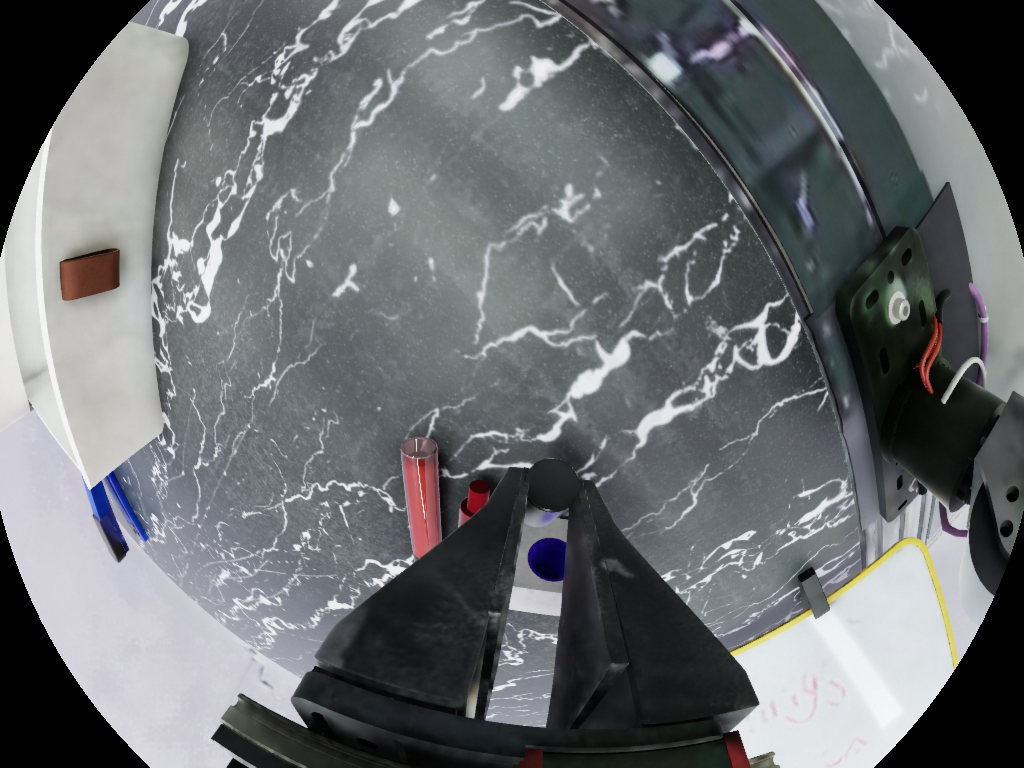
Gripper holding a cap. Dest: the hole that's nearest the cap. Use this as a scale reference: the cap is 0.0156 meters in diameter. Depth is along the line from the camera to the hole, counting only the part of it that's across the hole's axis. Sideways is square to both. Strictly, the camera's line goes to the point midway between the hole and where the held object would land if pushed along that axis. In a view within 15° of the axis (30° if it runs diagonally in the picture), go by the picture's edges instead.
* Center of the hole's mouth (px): [552, 559]
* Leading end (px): [537, 507]
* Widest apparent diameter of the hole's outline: 44 px
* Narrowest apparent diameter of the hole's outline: 38 px
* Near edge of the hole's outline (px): [544, 577]
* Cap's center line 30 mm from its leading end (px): [547, 491]
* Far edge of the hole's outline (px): [559, 541]
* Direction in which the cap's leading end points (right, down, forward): [-0.04, 0.48, 0.88]
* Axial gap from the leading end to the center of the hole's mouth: 20.8 mm
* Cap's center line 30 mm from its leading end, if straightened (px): [554, 455]
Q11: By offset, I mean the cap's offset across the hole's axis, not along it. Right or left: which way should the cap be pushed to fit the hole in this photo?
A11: It should be pushed to the right.
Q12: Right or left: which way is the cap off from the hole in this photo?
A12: It's off to the left.
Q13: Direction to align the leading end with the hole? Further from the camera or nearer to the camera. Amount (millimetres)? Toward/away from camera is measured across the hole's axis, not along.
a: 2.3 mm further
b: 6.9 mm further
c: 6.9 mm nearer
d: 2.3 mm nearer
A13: c
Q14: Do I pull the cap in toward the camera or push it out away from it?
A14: Pull it in toward the camera, 6.9 mm.
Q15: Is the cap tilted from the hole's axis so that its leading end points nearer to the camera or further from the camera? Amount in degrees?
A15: Further, 24°
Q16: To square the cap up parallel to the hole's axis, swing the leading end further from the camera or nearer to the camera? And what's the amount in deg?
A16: Nearer, 24°
